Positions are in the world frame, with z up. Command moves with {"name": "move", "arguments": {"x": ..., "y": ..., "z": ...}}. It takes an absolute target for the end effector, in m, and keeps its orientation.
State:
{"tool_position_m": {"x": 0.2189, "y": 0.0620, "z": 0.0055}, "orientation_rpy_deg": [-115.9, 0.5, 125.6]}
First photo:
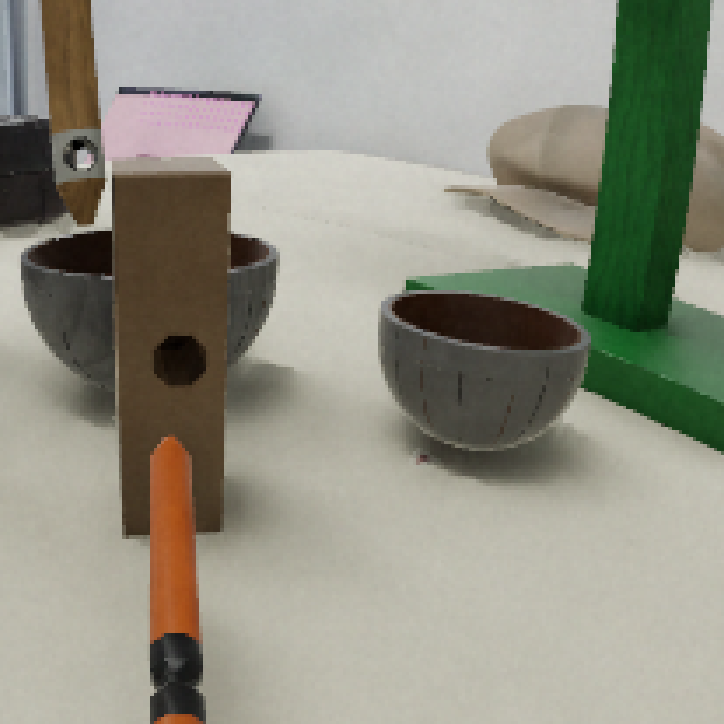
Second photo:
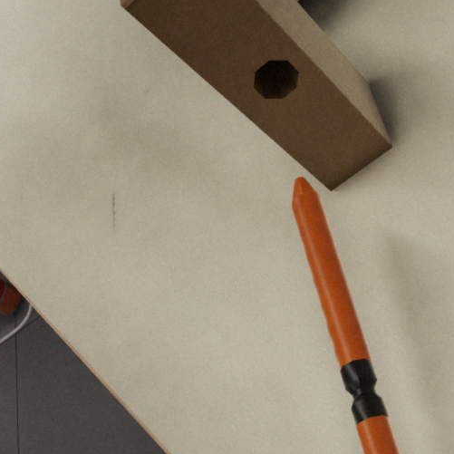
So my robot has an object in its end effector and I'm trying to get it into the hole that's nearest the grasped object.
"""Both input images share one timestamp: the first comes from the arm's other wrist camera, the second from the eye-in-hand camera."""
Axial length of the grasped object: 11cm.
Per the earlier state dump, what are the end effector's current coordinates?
{"x": 0.2189, "y": 0.0620, "z": 0.0055}
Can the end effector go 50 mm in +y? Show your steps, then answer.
Now at {"x": 0.2189, "y": 0.0620, "z": 0.0055}
Move by {"x": 0.0000, "y": 0.0500, "z": 0.0000}
x: 0.2189 + 0.0000 = 0.2189
y: 0.0620 + 0.0500 = 0.1120
z: 0.0055 + 0.0000 = 0.0055
So: {"name": "move", "arguments": {"x": 0.2189, "y": 0.1120, "z": 0.0055}}
